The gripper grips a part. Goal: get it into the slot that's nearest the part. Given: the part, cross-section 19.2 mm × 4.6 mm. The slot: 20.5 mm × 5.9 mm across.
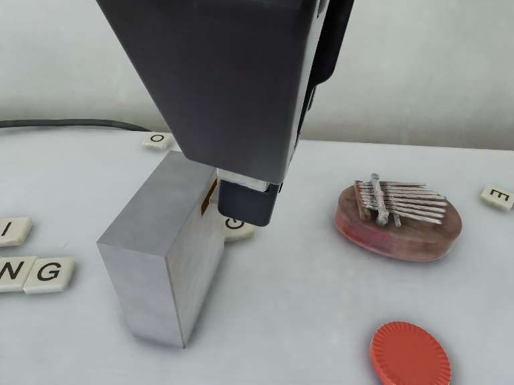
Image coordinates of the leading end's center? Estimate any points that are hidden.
(216, 188)

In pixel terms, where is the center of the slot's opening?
(209, 196)

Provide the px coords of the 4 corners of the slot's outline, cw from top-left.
(216, 177), (217, 187), (201, 217), (200, 206)

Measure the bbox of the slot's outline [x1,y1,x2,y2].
[200, 177, 217, 217]

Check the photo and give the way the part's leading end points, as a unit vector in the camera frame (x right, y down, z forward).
[-0.96, -0.17, 0.20]

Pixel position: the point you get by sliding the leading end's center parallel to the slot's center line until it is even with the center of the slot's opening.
(212, 188)

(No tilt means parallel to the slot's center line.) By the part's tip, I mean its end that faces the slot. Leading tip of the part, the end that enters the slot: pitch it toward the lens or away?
Toward the lens

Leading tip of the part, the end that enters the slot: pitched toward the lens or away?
Away

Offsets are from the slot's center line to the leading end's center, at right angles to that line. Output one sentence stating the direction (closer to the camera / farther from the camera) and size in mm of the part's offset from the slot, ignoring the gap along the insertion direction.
The part is 2.4 mm farther from the camera.

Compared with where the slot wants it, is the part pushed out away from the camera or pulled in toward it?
Pushed out

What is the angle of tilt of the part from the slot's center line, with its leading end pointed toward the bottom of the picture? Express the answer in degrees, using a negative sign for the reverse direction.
0

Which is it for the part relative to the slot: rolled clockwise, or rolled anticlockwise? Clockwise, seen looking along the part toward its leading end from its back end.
anticlockwise
